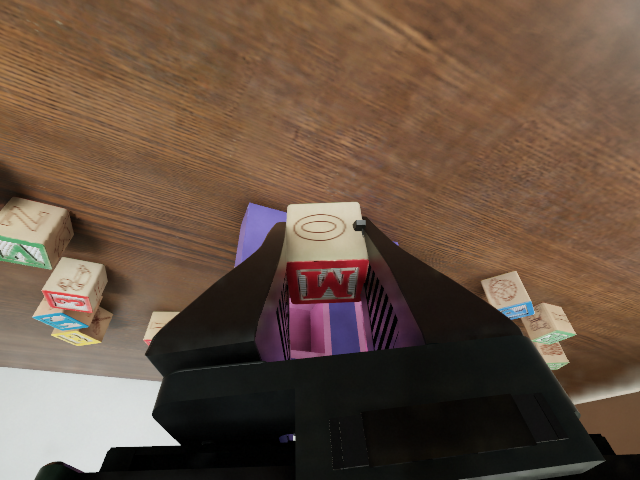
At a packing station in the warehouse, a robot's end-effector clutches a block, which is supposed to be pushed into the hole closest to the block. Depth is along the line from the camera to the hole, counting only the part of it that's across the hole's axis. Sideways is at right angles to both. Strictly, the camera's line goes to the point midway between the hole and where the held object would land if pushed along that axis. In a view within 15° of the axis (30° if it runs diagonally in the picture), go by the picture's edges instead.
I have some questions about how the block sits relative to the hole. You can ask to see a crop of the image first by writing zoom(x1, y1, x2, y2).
zoom(210, 170, 420, 380)
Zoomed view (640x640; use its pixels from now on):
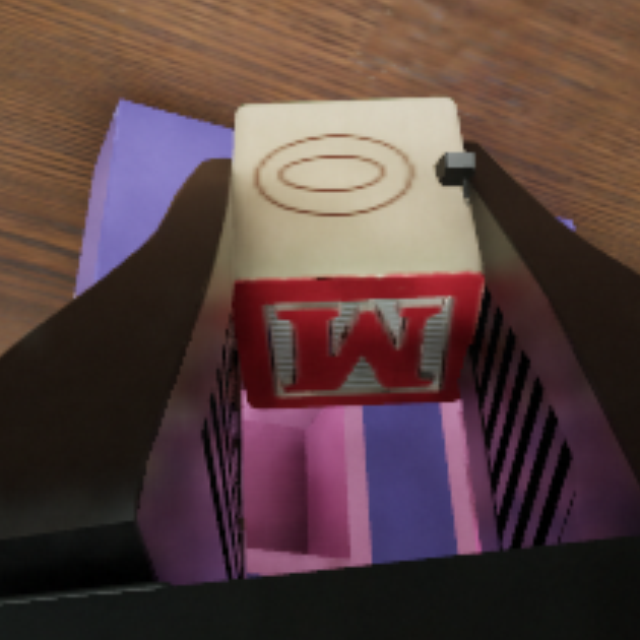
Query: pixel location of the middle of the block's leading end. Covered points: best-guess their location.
x=352, y=317
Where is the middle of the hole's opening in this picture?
x=261, y=456
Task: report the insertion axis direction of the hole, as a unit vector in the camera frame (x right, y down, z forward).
[-0.41, 0.58, 0.70]
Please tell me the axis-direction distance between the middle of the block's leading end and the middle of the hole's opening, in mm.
37.5
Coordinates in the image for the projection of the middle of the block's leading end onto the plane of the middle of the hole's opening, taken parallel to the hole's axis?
x=262, y=424
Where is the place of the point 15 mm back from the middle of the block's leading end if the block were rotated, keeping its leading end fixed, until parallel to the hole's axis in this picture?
x=398, y=261
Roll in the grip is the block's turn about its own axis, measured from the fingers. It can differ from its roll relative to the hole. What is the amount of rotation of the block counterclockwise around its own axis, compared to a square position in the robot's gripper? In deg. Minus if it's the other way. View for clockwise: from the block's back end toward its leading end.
0
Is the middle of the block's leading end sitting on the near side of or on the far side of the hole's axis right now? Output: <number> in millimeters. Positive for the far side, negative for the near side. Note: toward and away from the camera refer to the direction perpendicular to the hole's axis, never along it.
4.9
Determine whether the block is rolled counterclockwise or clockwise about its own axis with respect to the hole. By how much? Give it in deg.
1° clockwise
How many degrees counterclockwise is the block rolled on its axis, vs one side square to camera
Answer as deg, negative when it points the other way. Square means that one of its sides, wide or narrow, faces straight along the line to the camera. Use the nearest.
2
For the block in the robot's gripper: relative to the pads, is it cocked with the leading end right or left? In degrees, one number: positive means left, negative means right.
0
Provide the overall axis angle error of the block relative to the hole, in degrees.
25
